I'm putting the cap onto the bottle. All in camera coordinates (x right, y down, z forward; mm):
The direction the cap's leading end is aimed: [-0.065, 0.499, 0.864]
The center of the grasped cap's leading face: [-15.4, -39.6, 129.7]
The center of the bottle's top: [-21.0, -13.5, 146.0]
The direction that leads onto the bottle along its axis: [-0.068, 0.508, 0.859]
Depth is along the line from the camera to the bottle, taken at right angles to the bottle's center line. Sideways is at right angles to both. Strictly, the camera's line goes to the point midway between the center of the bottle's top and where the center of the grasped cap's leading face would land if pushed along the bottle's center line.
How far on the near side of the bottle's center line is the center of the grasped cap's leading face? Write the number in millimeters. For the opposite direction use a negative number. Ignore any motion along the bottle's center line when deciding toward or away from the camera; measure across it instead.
-13.6
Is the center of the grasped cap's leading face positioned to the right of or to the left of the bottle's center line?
right
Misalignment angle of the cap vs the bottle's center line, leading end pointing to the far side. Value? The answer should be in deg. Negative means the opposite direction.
1
